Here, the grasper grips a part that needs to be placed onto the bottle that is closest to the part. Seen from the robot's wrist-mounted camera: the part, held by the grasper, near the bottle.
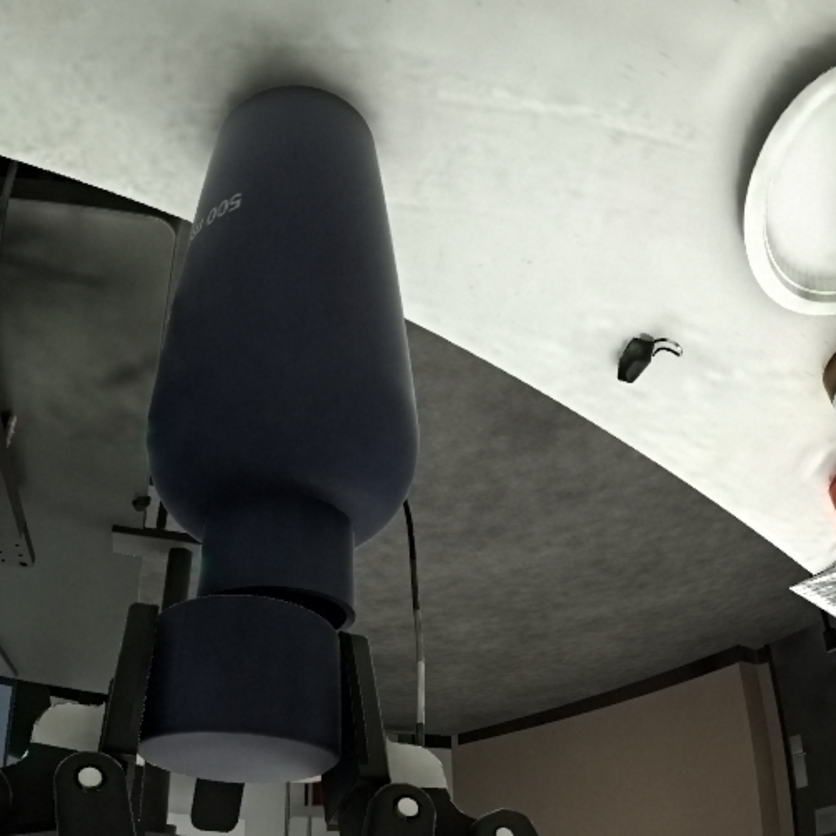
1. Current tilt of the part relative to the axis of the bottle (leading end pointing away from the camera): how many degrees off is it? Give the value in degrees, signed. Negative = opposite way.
+7.6
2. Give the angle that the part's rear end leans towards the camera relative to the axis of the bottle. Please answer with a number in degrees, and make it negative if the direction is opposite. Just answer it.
+7.6
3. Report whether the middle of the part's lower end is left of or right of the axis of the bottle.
Left
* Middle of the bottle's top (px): (275, 617)
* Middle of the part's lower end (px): (244, 639)
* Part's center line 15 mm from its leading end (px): (240, 702)
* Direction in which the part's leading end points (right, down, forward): [0.02, -0.79, 0.62]
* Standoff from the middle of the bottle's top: 6 mm
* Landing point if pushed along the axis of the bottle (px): (245, 615)
